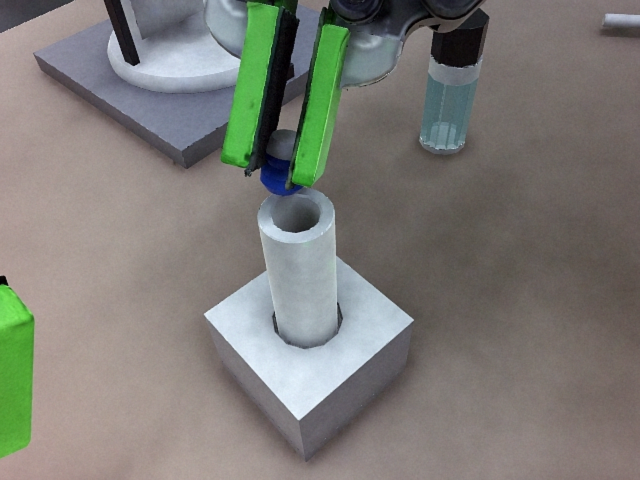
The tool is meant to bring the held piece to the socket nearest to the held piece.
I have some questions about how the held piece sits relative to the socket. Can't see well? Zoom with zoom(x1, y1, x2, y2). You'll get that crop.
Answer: zoom(220, 120, 370, 270)
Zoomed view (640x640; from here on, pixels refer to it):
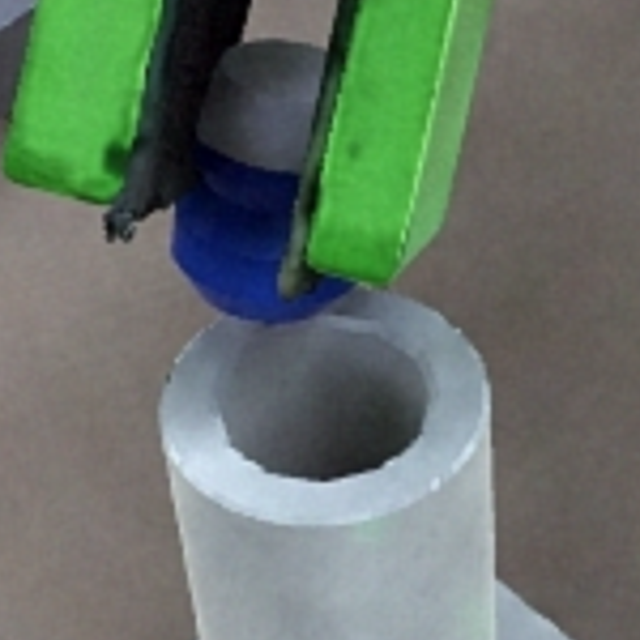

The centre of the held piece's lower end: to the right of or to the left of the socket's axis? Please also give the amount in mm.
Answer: 3 mm left

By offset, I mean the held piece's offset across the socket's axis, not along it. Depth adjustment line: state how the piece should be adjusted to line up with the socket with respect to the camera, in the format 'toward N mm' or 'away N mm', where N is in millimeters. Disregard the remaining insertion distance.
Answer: toward 9 mm

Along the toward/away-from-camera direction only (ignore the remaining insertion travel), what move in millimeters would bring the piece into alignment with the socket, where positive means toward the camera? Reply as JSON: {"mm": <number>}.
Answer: {"mm": 9}

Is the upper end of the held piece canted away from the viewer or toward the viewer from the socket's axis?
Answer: away

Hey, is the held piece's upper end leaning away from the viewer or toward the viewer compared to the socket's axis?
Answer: away

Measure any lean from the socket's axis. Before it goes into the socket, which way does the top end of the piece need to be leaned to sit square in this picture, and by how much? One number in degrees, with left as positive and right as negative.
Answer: 13°

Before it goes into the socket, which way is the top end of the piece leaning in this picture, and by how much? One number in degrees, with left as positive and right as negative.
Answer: -13°
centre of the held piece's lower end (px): (262, 287)
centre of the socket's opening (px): (324, 396)
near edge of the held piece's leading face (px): (271, 331)
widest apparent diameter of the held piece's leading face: 172 px
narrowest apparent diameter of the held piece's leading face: 83 px
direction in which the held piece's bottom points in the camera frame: [-0.16, 0.81, 0.56]
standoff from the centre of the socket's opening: 2 mm
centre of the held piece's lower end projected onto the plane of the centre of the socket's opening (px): (265, 311)
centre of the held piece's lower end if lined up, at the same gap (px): (322, 373)
